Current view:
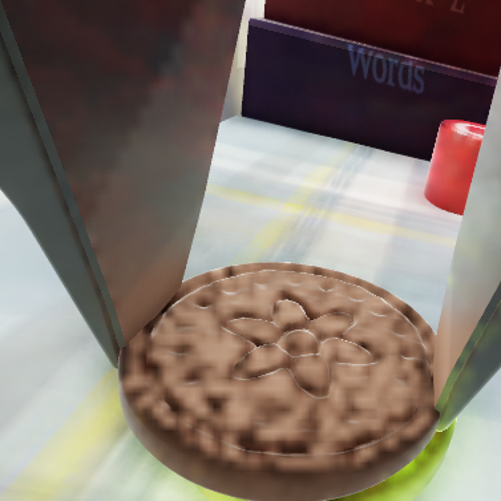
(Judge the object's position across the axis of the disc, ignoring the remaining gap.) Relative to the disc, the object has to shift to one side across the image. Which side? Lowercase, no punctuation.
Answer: right
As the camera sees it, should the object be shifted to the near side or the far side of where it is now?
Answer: the far side
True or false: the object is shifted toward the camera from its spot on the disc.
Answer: True
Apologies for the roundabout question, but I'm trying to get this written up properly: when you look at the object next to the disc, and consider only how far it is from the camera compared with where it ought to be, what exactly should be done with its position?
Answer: Move it farther from the camera
